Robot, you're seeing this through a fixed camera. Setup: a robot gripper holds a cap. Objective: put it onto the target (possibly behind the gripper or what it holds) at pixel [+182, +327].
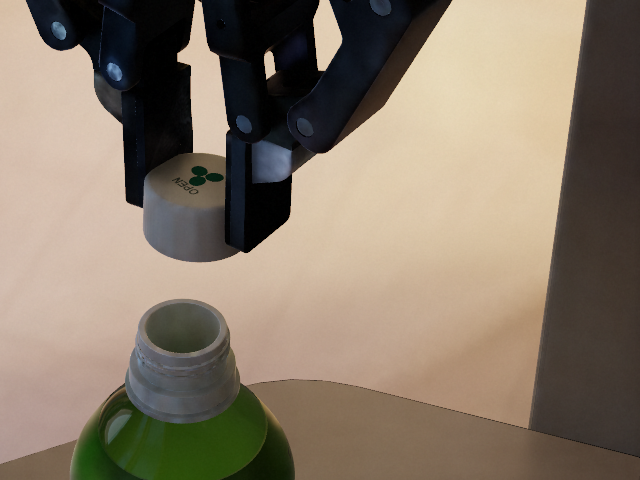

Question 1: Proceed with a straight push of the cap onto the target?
Not yet. Tilt the cap's upper end 5.4 degrees to the near side, pivoting on its lower end. Shift the cap 4 mm left and 8 mm to the near side. Then push it straight on.
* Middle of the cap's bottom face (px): (197, 233)
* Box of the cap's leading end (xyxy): [142, 202, 252, 264]
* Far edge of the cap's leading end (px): (197, 202)
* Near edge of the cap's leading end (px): (197, 264)
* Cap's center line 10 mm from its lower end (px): (198, 202)
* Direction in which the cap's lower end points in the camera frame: [-0.06, 0.82, 0.56]
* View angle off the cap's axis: 55.7 degrees
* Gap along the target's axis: 27 mm
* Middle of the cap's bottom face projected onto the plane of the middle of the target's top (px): (197, 307)
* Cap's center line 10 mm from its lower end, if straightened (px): (198, 204)
